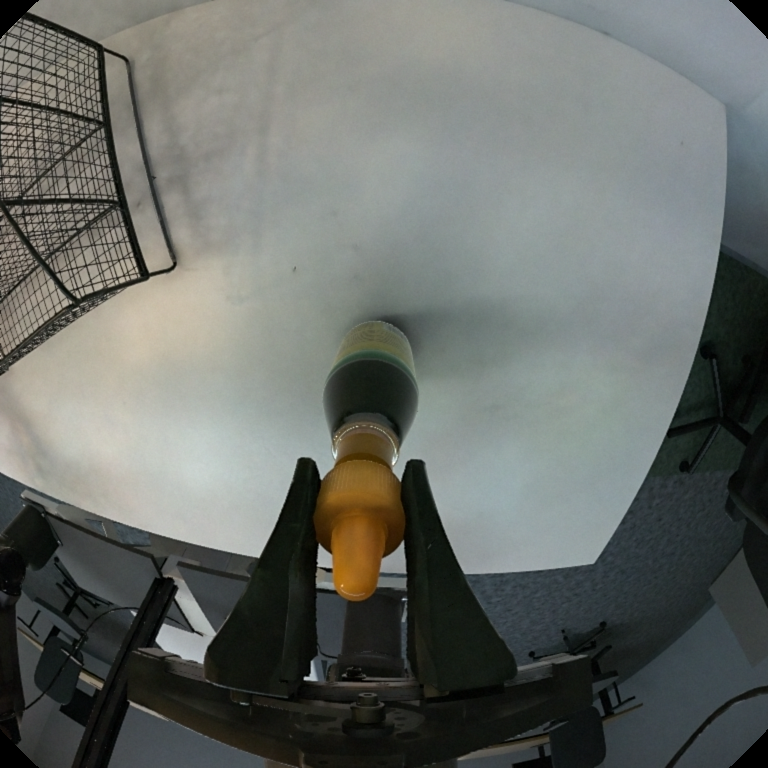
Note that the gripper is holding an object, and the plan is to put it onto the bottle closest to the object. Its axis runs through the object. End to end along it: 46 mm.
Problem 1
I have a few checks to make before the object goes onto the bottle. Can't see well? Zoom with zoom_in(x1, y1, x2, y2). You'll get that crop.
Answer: zoom_in(180, 400, 520, 740)
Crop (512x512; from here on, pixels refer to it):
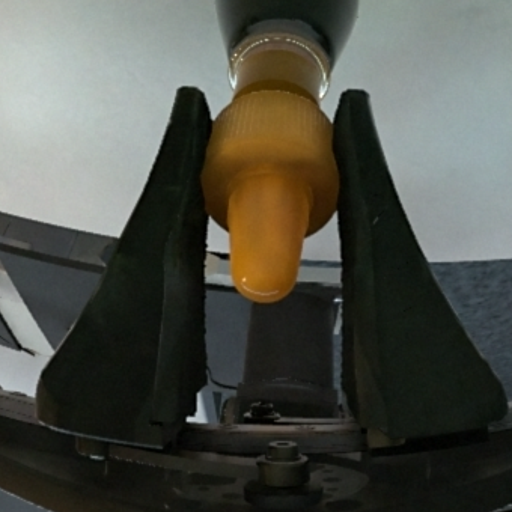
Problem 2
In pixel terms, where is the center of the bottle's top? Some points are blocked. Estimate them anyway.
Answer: (275, 116)
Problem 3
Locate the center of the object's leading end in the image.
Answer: (273, 146)
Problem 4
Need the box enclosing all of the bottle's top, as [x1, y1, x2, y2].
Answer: [228, 79, 321, 150]
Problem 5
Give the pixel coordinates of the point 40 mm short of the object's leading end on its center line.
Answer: (264, 266)
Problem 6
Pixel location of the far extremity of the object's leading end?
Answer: (268, 196)
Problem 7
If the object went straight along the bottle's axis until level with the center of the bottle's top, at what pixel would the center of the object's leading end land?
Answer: (277, 99)
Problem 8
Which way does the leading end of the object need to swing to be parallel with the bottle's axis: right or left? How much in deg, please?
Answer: right, 0.7°
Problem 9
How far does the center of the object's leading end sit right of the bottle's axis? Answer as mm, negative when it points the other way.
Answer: +0.3
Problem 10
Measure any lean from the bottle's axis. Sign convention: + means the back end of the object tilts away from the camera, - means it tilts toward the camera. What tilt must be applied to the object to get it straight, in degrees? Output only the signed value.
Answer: +9.5
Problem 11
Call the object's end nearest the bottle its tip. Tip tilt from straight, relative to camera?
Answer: 9.5° away from the camera.
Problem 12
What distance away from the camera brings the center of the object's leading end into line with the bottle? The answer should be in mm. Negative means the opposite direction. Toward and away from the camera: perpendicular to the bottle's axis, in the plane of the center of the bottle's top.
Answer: +6.1
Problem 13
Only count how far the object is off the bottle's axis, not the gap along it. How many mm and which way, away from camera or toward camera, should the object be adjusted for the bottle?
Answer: 6.1 mm away from the camera.
